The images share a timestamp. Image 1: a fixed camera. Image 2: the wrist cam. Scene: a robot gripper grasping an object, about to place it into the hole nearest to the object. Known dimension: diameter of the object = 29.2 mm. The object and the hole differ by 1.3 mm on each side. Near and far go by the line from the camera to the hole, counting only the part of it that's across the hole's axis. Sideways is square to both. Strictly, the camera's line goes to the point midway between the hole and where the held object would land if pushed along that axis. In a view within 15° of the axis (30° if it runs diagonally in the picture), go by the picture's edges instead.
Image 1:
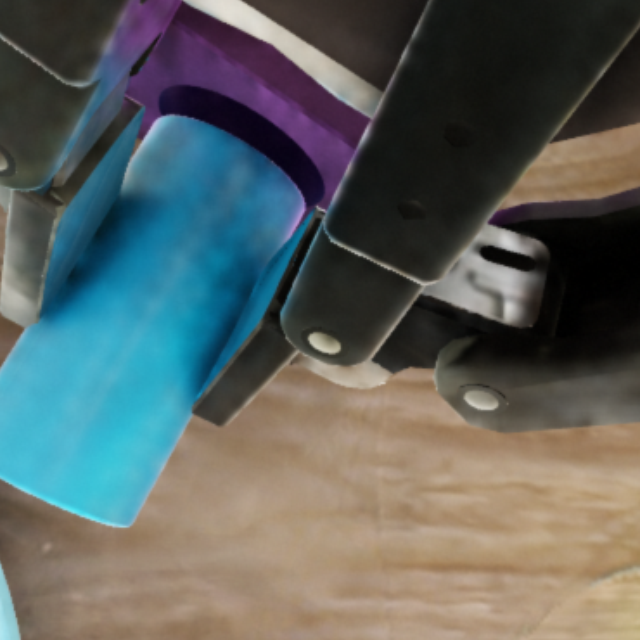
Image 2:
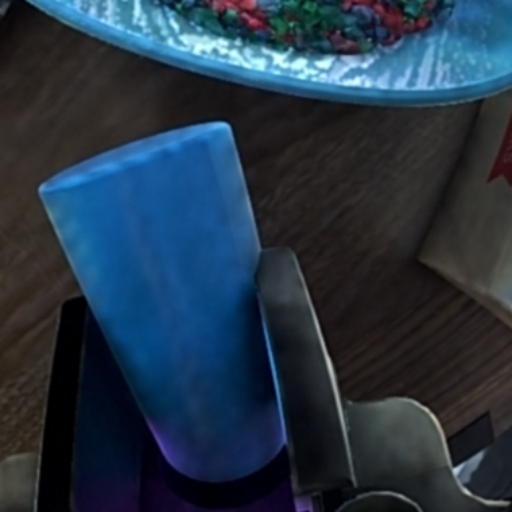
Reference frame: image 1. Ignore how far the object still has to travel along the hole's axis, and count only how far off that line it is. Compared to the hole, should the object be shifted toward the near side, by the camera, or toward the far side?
Toward the near side, 2.9 mm.
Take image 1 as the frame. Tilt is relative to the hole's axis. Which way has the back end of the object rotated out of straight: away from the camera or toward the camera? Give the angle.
Away from the camera, 3°
